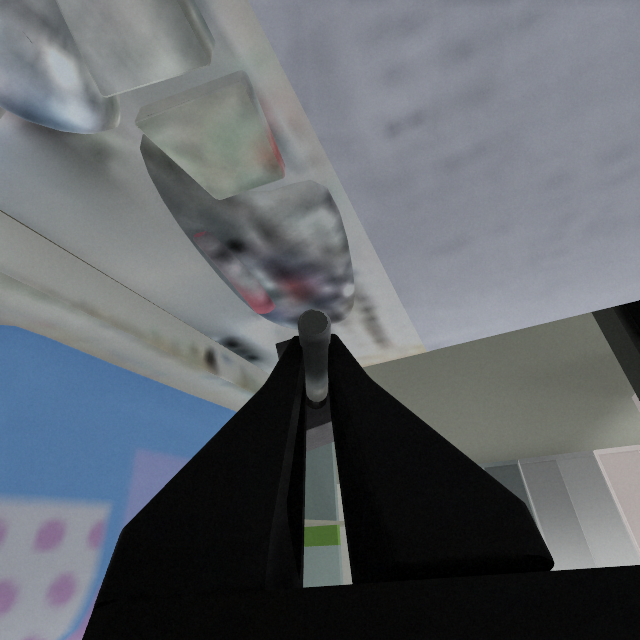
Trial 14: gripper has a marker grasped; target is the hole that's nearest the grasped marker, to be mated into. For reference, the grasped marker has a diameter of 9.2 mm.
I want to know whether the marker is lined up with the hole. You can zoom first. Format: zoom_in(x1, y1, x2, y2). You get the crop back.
zoom_in(270, 350, 370, 450)
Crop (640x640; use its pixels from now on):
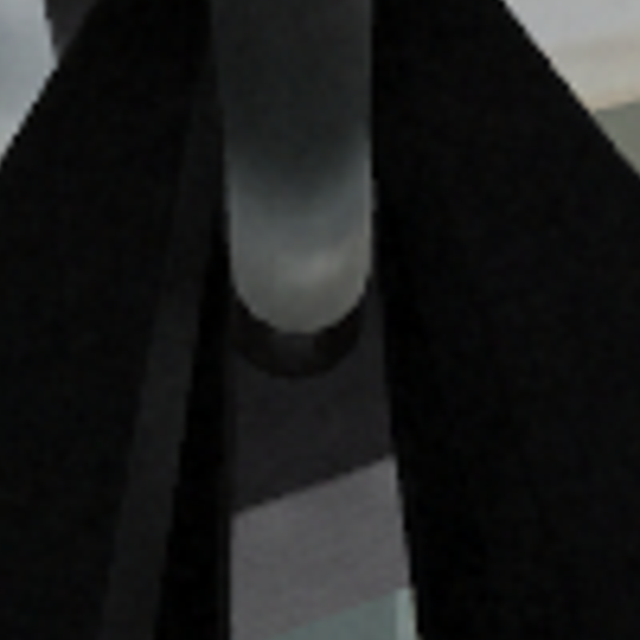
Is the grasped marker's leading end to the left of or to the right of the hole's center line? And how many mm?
0 mm
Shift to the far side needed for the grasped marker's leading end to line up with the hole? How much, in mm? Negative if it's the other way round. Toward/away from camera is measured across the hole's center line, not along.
2
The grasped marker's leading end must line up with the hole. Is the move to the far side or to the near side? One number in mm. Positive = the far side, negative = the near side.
2
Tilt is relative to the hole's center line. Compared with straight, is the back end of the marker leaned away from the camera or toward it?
Toward the camera
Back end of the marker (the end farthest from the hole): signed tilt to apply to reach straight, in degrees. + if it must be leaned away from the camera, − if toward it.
4°
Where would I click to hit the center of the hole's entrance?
(295, 310)
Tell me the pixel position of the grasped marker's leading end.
(300, 269)
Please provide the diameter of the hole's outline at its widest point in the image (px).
141 px
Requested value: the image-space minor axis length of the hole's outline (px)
134 px
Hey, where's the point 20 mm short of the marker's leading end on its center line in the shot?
(296, 172)
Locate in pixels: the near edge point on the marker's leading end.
(300, 337)
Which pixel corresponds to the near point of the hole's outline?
(295, 380)
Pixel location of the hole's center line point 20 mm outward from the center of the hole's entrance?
(294, 207)
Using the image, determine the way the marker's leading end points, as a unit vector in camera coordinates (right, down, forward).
[0.00, 0.47, 0.88]
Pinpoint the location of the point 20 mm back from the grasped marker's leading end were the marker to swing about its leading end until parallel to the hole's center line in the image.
(300, 149)
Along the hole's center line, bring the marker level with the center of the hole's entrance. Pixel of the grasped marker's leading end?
(300, 343)
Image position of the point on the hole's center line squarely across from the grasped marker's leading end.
(294, 233)
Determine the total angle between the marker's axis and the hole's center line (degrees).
4°
